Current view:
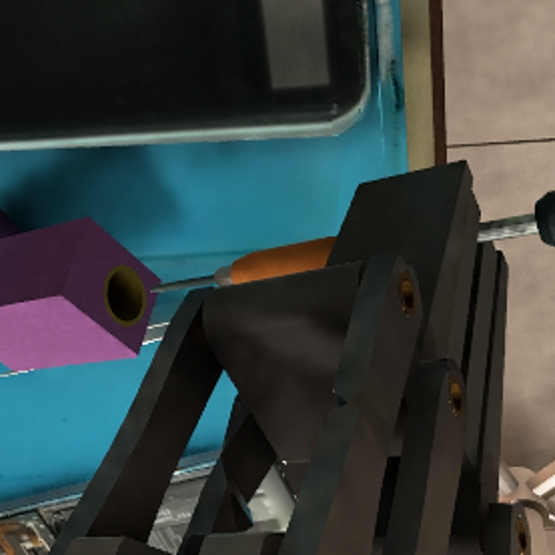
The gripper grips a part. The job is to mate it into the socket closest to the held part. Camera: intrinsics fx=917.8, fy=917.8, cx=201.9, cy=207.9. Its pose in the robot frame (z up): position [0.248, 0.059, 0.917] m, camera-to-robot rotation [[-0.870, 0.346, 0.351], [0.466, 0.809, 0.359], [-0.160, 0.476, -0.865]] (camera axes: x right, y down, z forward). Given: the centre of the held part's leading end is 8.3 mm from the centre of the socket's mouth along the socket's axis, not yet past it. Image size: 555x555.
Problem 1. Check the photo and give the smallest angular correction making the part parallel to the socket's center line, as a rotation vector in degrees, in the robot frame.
[1, 4, 3]

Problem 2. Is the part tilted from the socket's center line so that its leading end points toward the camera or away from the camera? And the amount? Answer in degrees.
toward, 5°

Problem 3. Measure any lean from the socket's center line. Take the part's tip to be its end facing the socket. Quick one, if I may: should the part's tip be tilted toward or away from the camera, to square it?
Away
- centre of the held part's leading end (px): (149, 289)
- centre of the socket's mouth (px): (125, 295)
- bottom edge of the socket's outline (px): (129, 321)
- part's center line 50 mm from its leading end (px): (335, 257)
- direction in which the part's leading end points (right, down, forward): [-0.83, 0.19, 0.53]
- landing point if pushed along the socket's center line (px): (124, 294)
